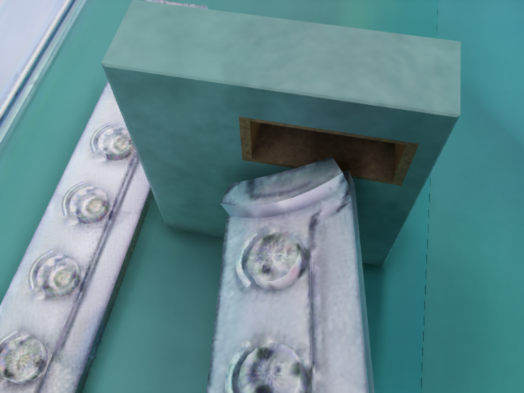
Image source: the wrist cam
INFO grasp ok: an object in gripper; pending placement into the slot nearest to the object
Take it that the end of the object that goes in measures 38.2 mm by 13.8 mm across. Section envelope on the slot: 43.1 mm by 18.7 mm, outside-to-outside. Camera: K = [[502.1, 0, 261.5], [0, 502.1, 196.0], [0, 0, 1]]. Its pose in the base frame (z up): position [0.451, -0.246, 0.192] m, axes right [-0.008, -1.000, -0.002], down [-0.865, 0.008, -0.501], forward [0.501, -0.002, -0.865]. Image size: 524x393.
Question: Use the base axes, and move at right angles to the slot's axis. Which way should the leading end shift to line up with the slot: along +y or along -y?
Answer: -y

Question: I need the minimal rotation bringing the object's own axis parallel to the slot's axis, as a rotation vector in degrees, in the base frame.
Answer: [-2, -9, -9]

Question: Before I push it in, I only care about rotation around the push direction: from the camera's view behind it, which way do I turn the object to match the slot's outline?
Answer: Clockwise

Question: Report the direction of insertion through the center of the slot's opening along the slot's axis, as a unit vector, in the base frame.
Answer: [0.98, -0.21, 0.00]

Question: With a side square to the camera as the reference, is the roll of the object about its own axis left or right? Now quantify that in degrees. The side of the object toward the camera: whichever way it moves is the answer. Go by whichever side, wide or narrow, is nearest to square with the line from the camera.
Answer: Left, 22°

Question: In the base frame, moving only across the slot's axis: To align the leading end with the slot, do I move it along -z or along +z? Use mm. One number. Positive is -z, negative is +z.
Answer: -11.9

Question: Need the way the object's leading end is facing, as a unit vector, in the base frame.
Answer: [0.98, -0.05, -0.17]

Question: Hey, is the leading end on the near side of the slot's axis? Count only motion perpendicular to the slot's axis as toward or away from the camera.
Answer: No

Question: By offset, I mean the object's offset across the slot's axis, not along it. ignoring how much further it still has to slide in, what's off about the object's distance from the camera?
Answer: it's too far

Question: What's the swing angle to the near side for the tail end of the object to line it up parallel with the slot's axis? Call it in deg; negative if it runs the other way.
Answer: -10

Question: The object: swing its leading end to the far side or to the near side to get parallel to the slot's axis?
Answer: Near side

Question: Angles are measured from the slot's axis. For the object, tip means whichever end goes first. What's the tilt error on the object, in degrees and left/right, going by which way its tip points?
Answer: 9° left

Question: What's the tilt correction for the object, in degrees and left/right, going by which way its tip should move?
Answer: 9° right

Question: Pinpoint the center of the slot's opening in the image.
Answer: (323,152)

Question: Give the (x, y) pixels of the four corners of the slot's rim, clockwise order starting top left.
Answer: (249,121), (406,145), (391,181), (251,159)

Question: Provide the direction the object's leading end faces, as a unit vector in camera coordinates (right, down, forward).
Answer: [0.04, -0.77, 0.64]

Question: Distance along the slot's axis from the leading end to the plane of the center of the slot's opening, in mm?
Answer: 5.5 mm

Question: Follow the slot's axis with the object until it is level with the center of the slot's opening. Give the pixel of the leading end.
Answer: (290,169)
